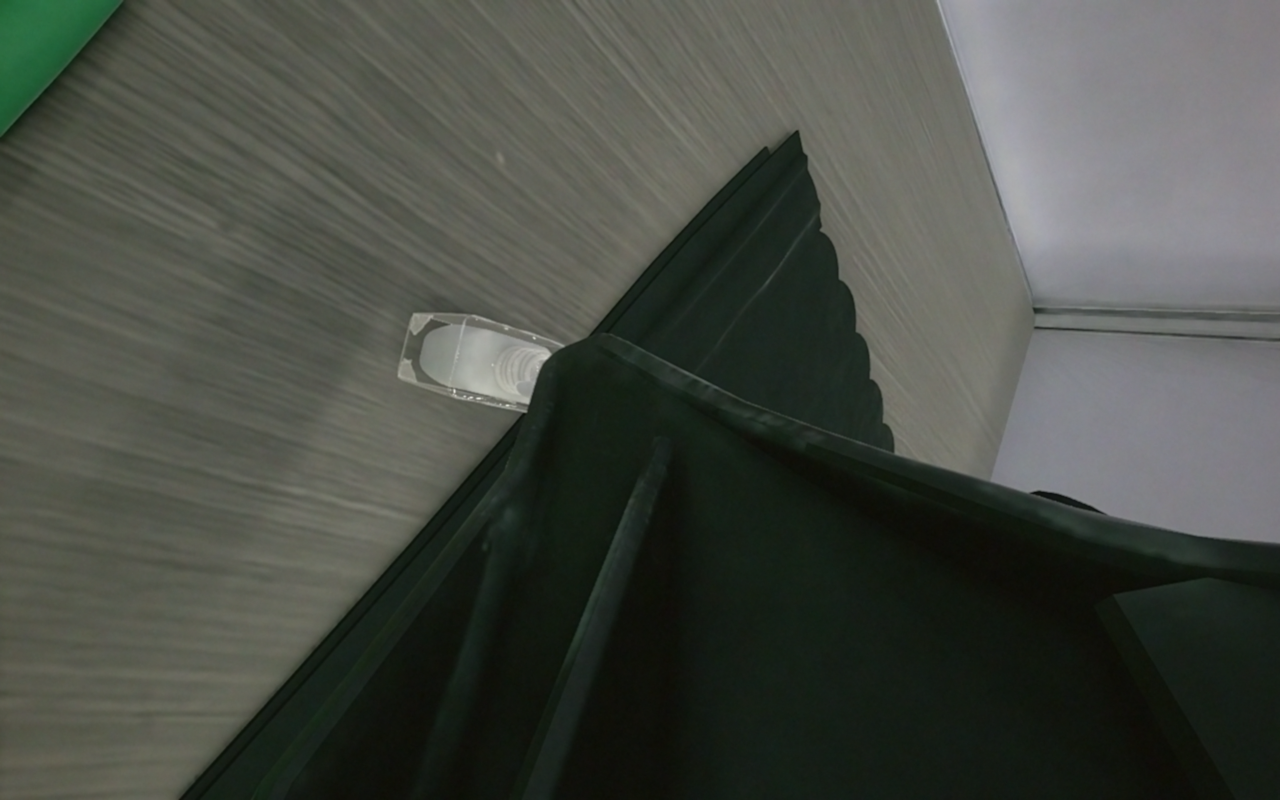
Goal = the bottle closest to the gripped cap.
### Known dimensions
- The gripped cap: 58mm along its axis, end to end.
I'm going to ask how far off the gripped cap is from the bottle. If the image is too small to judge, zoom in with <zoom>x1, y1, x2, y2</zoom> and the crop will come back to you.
<zoom>440, 320, 580, 460</zoom>
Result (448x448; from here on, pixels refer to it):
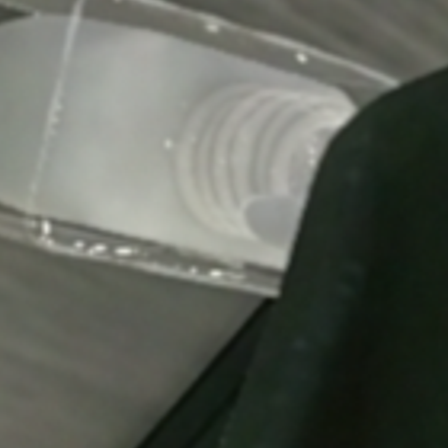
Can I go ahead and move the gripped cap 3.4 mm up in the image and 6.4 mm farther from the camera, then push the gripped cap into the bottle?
No. Tilt the gripped cap's back end 6° up in the image, pivoting on its leading end. Then make that move, and slide it straight in.
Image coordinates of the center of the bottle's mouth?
[332, 176]
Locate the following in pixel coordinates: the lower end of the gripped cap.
[254, 209]
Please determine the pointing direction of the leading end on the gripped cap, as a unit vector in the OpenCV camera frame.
[-0.65, -0.23, 0.72]
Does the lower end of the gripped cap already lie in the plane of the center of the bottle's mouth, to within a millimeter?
Yes
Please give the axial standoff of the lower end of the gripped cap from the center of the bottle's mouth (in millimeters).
0.6
